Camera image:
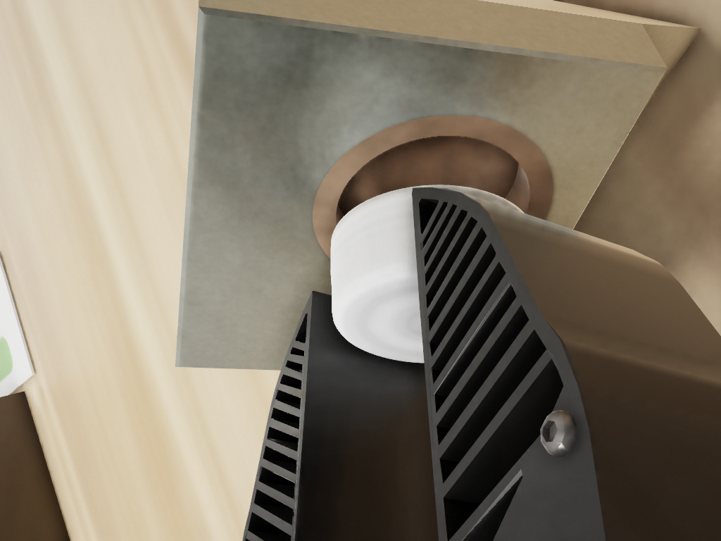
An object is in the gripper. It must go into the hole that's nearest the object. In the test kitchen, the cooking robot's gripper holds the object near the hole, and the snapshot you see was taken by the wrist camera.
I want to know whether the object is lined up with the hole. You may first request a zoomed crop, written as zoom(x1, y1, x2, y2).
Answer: zoom(230, 50, 620, 440)
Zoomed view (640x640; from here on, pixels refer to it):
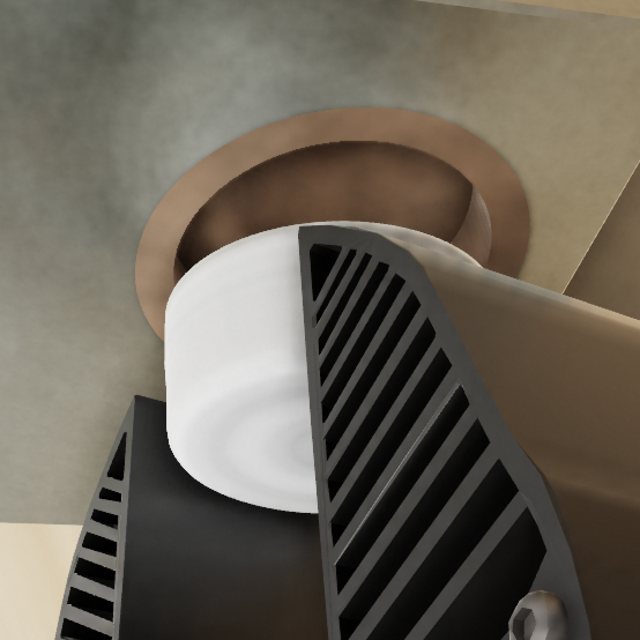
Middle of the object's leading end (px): (330, 320)
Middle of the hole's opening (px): (332, 265)
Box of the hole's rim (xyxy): [174, 141, 491, 368]
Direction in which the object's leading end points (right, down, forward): [0.01, -0.86, 0.52]
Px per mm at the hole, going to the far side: 6.9

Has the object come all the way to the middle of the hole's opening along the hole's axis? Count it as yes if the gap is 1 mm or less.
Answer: No
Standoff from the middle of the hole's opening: 9.2 mm
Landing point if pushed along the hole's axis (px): (316, 251)

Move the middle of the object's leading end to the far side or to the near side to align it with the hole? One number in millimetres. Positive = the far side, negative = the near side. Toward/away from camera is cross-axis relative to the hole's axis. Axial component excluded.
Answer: 2.4

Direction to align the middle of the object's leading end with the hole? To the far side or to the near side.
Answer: Far side

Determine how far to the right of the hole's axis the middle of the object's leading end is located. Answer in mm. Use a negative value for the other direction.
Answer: -1.3

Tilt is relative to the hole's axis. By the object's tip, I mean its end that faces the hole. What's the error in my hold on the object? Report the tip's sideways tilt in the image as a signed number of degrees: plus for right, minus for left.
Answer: 8°

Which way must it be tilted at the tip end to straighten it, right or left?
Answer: left

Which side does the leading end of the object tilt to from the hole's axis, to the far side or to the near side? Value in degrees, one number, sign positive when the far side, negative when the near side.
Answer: -8
